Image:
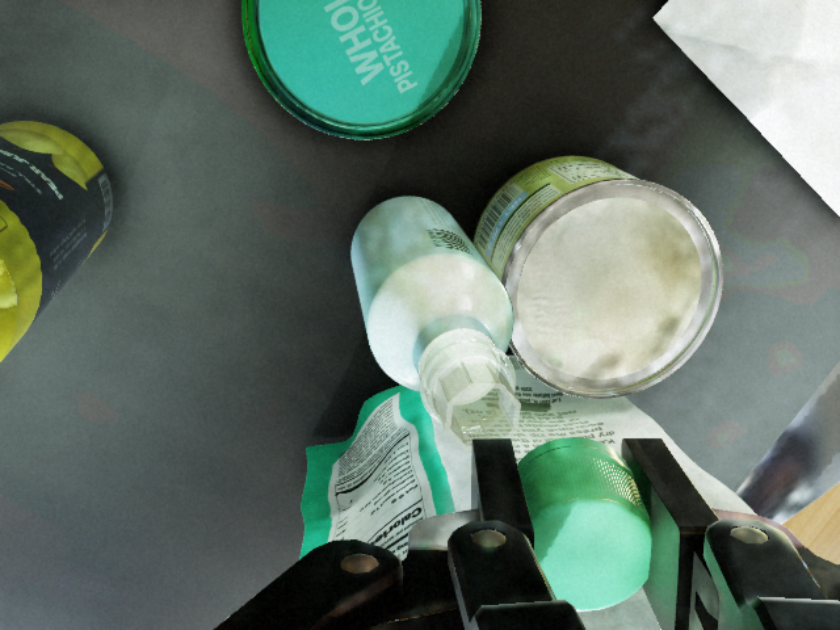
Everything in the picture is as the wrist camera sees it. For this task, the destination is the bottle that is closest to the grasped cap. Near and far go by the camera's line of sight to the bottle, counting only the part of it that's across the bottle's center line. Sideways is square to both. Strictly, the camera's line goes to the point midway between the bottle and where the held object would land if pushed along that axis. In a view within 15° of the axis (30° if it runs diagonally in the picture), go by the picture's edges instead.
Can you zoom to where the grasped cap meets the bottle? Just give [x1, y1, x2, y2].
[300, 120, 730, 550]
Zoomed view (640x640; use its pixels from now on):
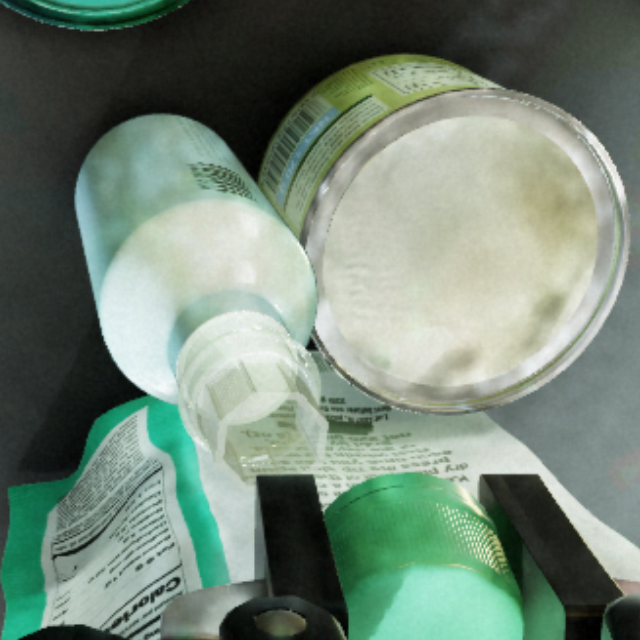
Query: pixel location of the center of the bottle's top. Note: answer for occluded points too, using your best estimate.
[271, 443]
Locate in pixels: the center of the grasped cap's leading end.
[401, 554]
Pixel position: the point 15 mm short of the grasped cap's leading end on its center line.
[421, 625]
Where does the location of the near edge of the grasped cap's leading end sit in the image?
[365, 479]
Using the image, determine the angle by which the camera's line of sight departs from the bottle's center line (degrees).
29.0°
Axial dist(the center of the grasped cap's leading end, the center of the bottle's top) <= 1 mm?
No
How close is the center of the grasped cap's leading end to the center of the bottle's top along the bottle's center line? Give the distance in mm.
52.8 mm
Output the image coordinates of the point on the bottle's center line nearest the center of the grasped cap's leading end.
[353, 622]
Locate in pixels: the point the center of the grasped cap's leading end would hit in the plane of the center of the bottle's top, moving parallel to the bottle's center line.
[308, 388]
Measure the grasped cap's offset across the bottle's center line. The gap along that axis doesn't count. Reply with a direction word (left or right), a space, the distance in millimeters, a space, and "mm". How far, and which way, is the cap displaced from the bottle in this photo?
right 9.6 mm
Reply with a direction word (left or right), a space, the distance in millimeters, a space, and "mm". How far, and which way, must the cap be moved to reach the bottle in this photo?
left 9.6 mm
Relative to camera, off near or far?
Near
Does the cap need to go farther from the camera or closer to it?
Farther from the camera, by 6.2 mm.
